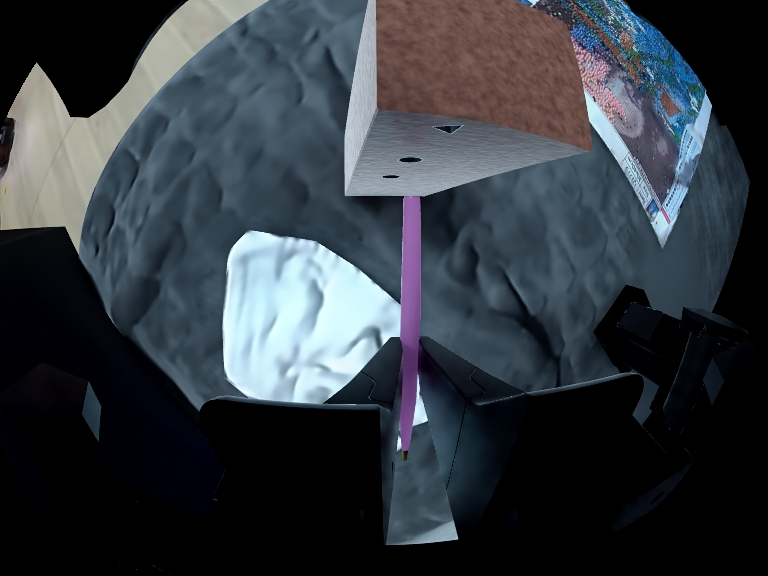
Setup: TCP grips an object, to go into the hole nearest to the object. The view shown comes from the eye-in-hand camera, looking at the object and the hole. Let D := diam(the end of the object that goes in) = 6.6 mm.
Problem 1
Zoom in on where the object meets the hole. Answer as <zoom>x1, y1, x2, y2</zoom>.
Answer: <zoom>330, 130, 470, 270</zoom>
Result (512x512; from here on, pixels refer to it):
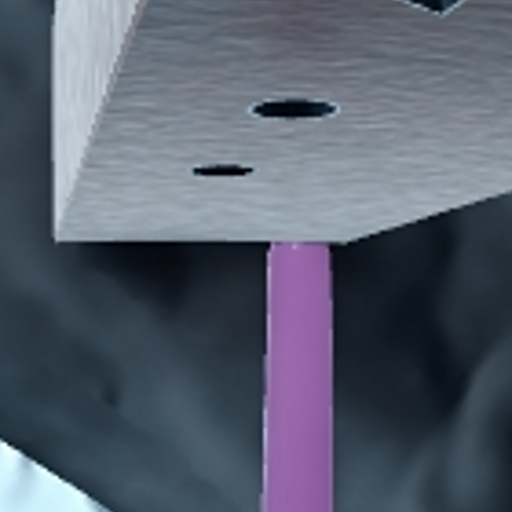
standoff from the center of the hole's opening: 11.3 mm
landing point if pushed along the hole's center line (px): [296, 118]
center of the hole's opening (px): [293, 109]

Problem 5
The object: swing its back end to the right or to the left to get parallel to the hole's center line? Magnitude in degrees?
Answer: 1° right
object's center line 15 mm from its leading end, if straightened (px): [300, 412]
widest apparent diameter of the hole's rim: 84 px
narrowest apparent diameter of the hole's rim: 19 px
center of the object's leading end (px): [299, 243]
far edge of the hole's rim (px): [294, 119]

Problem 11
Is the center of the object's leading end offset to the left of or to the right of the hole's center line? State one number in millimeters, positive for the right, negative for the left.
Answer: 0.2
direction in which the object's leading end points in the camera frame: [-0.01, -0.95, -0.31]
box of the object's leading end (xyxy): [268, 242, 330, 243]

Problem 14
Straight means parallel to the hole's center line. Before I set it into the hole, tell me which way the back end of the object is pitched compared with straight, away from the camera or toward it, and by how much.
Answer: Away from the camera by 6°

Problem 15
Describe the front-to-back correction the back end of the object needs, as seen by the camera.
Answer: Leaning toward the camera
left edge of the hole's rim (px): [251, 110]
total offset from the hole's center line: 3.3 mm
